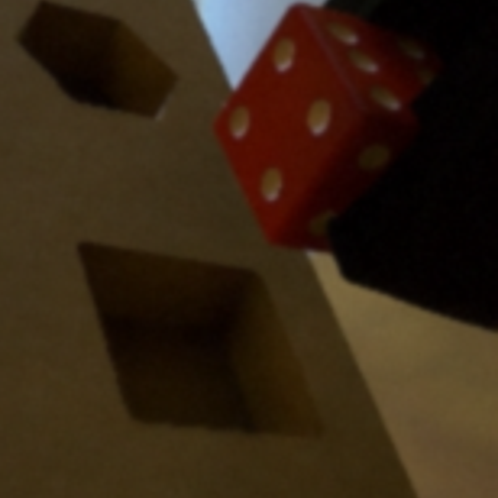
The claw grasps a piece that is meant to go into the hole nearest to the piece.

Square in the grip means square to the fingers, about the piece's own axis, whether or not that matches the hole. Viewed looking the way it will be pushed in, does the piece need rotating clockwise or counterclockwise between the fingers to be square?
clockwise

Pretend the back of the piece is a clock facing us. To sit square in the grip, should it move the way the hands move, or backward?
It should move the way the hands move, 5°.

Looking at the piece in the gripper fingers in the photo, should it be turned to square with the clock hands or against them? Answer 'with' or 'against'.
with

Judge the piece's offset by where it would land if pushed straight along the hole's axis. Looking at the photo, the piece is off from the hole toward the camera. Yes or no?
No

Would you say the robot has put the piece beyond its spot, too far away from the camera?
Yes

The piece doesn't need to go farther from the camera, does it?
No, it doesn't.
